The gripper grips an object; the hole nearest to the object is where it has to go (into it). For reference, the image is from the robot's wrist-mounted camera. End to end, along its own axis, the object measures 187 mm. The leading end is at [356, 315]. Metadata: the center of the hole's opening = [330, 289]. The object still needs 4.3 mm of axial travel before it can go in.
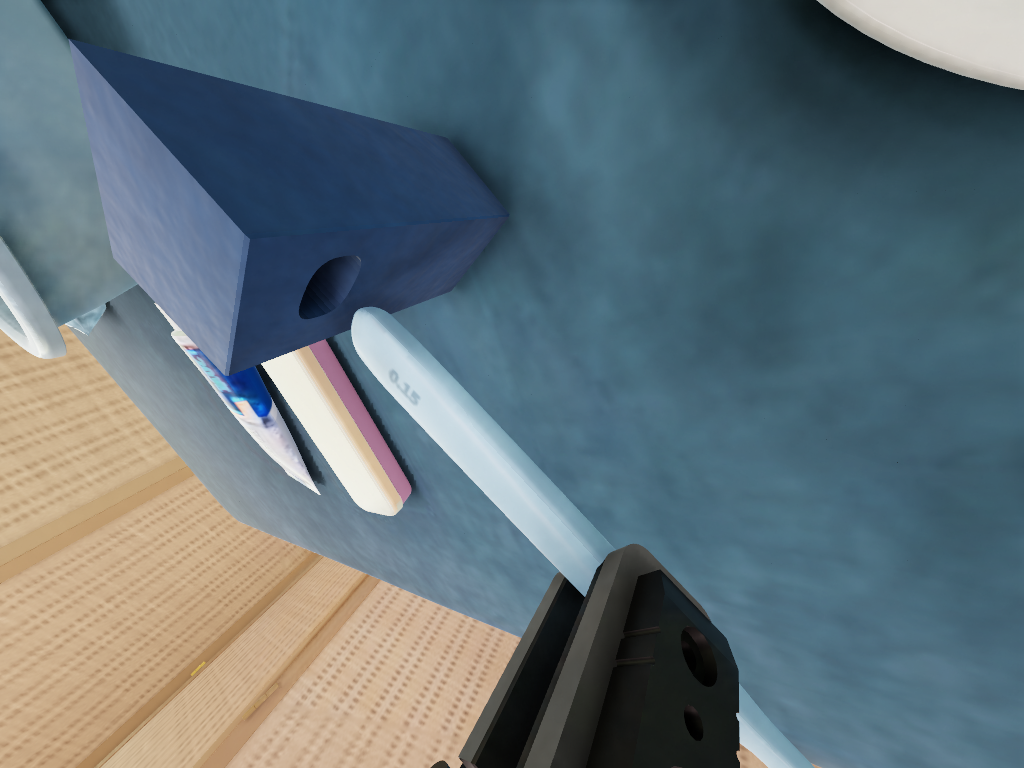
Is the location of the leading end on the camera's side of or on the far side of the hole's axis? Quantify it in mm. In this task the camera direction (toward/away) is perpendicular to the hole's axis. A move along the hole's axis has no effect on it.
9.0 mm to the far side
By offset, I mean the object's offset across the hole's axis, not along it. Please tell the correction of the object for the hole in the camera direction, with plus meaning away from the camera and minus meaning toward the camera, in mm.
-9.0 mm
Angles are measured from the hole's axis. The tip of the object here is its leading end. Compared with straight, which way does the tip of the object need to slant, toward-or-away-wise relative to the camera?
Toward the camera
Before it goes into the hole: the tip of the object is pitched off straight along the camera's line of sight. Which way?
Away from the lens
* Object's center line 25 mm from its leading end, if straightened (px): [424, 392]
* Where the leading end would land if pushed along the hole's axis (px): [344, 301]
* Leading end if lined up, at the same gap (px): [343, 304]
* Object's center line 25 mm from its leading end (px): [423, 387]
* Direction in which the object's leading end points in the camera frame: [-0.69, -0.71, 0.14]
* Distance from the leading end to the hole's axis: 9.0 mm
